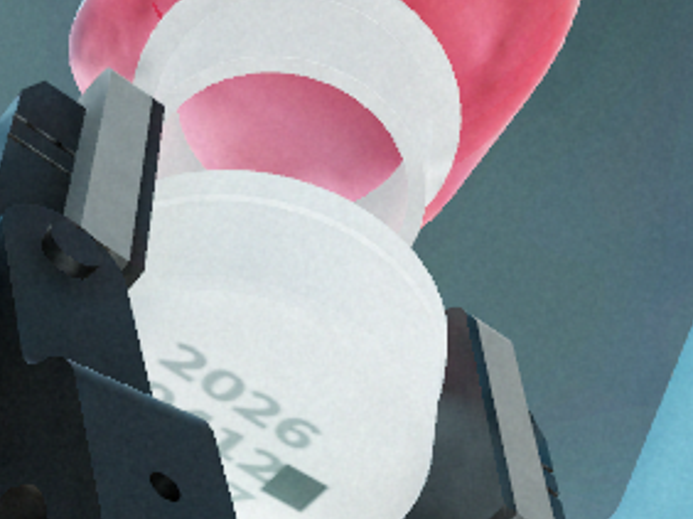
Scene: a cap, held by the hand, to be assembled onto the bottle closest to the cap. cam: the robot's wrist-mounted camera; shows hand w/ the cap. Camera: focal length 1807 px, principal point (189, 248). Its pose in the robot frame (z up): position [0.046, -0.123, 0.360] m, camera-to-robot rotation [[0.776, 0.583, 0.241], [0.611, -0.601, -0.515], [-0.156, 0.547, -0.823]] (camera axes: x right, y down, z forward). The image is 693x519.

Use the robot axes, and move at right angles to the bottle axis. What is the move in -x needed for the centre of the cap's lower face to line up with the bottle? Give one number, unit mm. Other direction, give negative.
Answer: 0.3
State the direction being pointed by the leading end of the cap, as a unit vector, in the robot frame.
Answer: [-0.06, 0.11, -0.99]
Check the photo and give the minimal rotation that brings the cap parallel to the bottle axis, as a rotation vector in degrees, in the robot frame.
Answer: [-6, -3, 0]
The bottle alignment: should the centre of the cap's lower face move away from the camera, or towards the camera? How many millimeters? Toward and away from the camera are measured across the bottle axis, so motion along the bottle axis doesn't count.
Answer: 0.1 mm towards
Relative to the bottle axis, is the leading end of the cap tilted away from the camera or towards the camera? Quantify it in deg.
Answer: 7° towards
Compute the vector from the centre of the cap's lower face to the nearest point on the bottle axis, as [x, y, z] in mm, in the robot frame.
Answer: [-0.3, 0.0, 0.0]
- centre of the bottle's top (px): (276, 189)
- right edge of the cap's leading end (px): (442, 367)
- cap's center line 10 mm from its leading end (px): (234, 392)
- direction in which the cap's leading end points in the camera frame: [0.18, -0.64, 0.75]
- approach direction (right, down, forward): [0.16, -0.55, 0.82]
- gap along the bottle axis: 26.1 mm
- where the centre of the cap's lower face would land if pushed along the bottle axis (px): (279, 191)
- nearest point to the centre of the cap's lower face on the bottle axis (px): (247, 322)
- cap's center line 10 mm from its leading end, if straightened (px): (236, 383)
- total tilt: 7°
